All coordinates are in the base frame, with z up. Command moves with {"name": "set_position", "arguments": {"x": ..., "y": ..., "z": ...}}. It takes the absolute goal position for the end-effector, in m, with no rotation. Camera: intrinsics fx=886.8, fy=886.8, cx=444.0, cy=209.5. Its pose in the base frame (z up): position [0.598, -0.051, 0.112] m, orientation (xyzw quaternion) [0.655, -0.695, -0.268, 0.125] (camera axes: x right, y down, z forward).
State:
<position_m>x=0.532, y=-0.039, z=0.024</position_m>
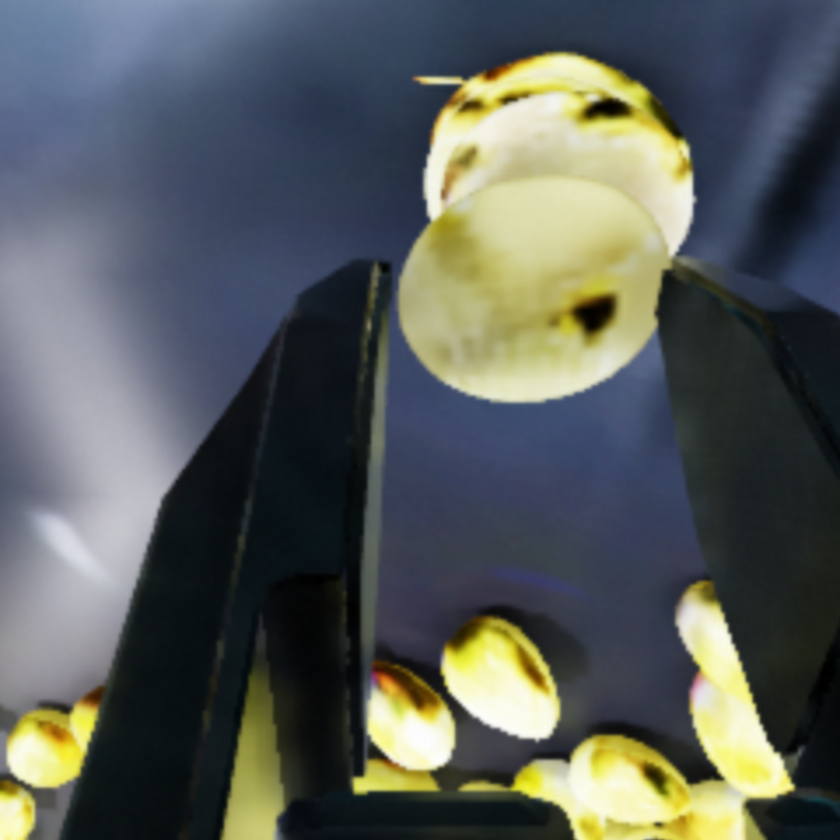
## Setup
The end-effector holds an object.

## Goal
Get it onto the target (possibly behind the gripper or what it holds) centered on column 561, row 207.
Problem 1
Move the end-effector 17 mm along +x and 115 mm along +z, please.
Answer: {"name": "set_position", "arguments": {"x": 0.549, "y": -0.039, "z": 0.139}}
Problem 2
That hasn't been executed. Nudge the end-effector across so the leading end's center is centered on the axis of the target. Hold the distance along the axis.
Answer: {"name": "set_position", "arguments": {"x": 0.533, "y": -0.041, "z": 0.024}}
